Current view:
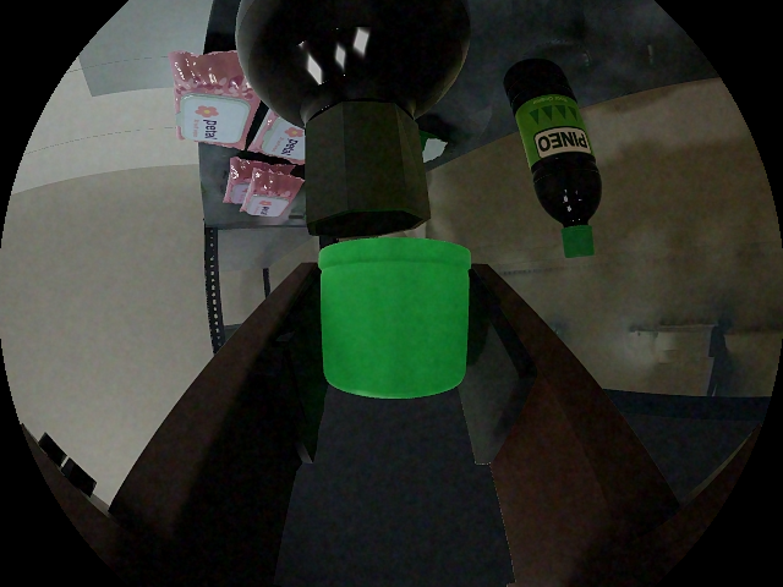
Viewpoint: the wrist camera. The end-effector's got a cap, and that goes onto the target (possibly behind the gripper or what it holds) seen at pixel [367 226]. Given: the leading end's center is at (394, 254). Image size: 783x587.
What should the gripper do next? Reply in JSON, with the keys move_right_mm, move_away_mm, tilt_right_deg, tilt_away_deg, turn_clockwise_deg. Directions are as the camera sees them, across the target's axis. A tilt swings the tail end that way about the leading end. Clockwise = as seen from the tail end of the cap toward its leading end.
{"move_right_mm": -4.8, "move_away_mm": -2.2, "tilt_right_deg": 6, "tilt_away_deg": 4, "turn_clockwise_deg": 0}

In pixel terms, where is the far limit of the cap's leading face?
(392, 264)

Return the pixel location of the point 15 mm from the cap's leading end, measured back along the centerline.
(394, 328)

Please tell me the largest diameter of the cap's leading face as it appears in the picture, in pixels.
151

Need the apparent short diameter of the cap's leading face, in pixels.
28

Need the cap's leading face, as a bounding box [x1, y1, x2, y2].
[319, 236, 470, 264]

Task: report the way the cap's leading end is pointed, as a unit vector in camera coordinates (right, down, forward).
[0.00, -1.00, 0.03]

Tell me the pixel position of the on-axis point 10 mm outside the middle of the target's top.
(372, 276)

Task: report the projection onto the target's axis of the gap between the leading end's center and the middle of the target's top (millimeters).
5.9

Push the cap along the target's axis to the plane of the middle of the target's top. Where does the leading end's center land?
(391, 226)

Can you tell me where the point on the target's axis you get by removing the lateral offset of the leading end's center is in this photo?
(370, 255)
